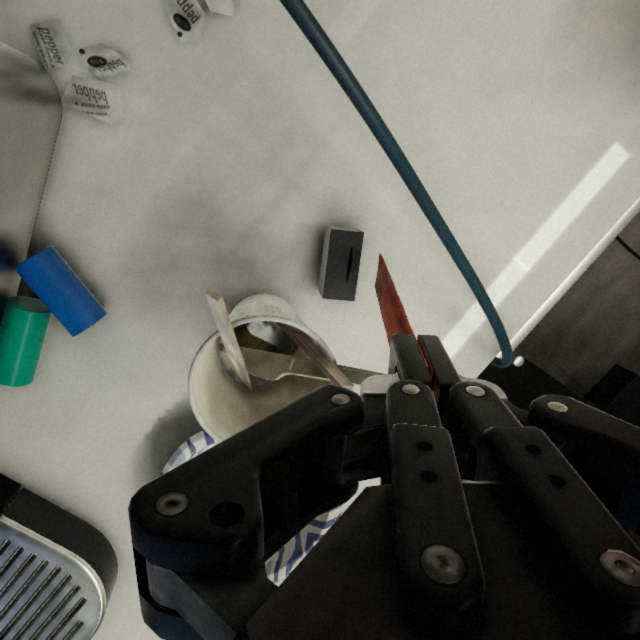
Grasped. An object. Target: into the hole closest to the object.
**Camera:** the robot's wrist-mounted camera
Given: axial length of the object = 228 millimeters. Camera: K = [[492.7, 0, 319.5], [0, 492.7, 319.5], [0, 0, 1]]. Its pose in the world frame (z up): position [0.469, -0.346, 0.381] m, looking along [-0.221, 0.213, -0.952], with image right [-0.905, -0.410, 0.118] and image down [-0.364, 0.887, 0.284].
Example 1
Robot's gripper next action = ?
Tilt the object's back end 9.9 degrees to the right, pivoting on its leading end. Move the object 20.3 mm to the left and 3.3 mm toward the top of the picture. Then push it straight in.
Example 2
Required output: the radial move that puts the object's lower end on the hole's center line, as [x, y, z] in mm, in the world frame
[19.8, 5.4, 0.0]
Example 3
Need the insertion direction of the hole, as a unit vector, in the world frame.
[0.00, 0.00, -1.00]
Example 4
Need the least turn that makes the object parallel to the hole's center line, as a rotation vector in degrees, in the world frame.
[3, -9, 0]
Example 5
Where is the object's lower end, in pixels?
x=377, y=269
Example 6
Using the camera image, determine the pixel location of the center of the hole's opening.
x=349, y=265
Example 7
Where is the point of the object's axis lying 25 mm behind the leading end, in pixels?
x=379, y=276
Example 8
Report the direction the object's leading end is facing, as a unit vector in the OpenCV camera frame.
[0.06, -0.27, 0.96]
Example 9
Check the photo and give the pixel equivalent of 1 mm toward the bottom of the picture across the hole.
1.4
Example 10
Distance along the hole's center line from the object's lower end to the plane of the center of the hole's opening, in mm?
Hard to tell when looking along the axis: probably 0 to 29 mm. A look from the side would help.
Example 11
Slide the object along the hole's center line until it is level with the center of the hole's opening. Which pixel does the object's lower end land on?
x=376, y=269
